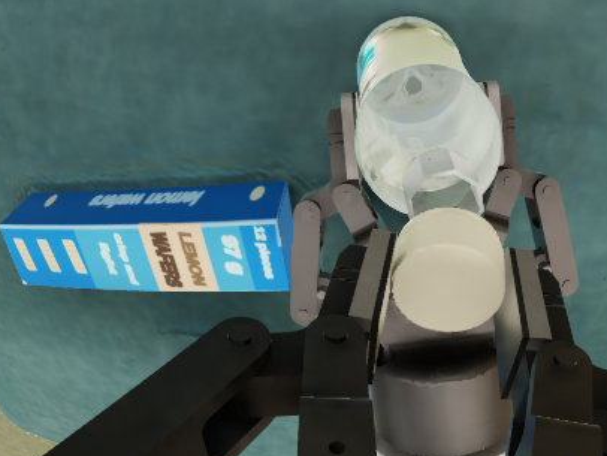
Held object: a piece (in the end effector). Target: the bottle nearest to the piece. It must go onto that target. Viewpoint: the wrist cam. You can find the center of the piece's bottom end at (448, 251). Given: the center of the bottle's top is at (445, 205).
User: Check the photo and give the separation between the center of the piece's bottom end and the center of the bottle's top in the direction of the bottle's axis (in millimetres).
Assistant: 19

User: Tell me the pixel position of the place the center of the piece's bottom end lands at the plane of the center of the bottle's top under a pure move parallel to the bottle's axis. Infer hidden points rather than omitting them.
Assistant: (439, 216)

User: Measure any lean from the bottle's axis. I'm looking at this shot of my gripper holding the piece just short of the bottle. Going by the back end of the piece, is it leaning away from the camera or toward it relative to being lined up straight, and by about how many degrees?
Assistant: Toward the camera, 3°

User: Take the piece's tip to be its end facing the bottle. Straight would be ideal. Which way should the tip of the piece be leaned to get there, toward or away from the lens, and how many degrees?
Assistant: Toward the lens, 3°

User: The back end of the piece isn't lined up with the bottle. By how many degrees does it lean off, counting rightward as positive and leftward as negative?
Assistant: -9°

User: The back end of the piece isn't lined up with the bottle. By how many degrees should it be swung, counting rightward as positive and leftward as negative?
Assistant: +9°

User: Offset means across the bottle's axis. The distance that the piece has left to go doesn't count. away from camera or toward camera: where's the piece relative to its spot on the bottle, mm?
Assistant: away from camera, 3 mm

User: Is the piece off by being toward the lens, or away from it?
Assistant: Away from the lens, 3 mm.
